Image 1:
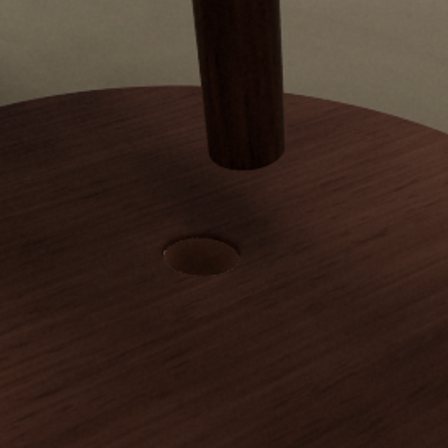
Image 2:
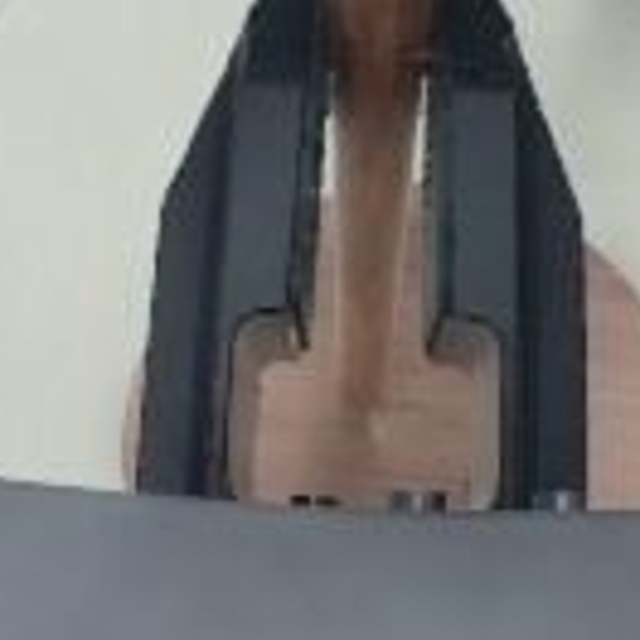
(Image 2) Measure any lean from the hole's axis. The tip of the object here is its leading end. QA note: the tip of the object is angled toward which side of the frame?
Left
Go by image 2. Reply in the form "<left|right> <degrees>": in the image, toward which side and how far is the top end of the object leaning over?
right 7
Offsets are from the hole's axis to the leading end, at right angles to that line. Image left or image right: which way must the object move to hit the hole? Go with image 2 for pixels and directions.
Image right
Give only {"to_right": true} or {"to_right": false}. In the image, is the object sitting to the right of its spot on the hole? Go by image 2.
{"to_right": false}
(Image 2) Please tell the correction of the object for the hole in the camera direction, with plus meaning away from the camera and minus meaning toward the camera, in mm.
-5 mm
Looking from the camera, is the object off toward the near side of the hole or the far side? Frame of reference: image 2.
Far side
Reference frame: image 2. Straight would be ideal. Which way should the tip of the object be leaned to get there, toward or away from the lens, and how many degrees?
Toward the lens, 6°
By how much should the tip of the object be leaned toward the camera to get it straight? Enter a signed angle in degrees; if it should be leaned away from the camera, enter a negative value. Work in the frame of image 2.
6°
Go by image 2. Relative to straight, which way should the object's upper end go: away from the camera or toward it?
Its upper end should go away from the camera.
